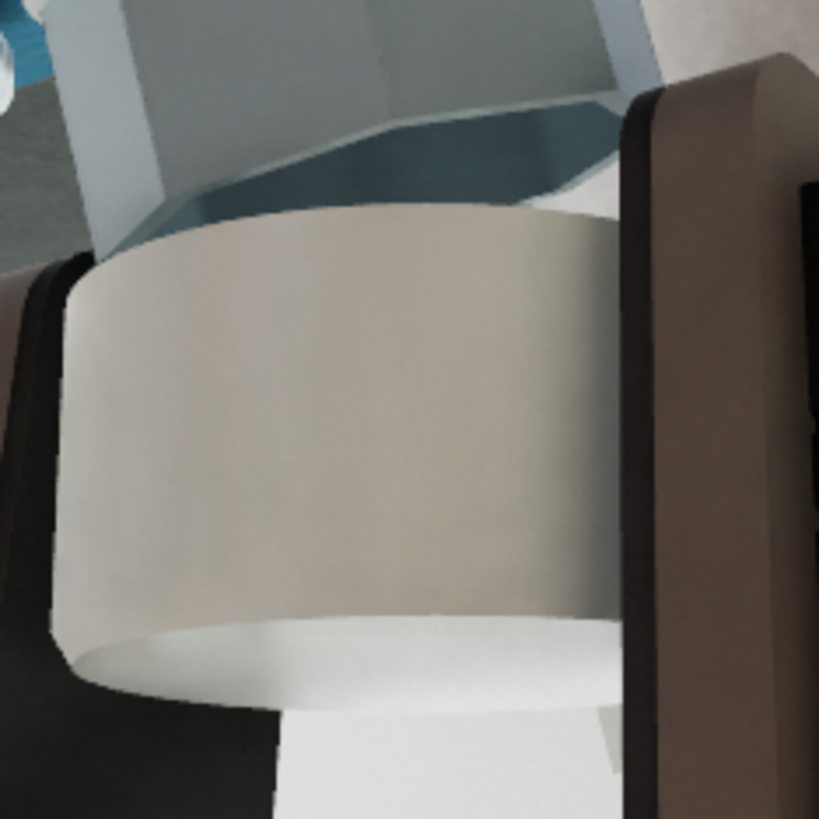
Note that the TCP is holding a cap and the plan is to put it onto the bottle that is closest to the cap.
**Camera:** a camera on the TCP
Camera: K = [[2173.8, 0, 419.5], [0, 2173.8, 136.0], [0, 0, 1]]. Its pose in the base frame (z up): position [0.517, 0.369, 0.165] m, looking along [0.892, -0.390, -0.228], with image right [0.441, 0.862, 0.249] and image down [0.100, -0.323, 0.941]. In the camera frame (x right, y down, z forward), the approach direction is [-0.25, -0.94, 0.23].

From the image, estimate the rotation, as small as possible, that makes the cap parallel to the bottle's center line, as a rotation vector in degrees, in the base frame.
[-9, 13, 0]
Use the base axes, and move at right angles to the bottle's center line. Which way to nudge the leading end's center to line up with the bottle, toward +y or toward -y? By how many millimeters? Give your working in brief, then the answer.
Move to the right ≈ 0.0 mm, along [0.42, 0.91, 0.00]
Move away from the viewer ≈ -0.8 mm, along [0.91, -0.42, 0.00]
y: 0.0 × 0.91 + -0.8 × -0.42 = 0.3 mm
=> 0.3 mm +y
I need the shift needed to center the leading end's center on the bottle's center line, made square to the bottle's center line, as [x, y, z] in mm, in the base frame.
[-0.7, 0.3, 0.0]
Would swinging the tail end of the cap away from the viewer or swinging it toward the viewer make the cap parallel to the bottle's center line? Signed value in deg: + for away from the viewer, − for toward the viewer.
9
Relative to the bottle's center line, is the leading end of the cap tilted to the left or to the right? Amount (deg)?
14° right
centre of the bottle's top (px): x=389, y=194
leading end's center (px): x=422, y=321
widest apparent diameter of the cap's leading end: 710 px
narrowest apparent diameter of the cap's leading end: 205 px
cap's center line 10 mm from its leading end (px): x=424, y=516
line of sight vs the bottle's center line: 78°
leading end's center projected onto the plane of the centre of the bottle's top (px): x=390, y=197
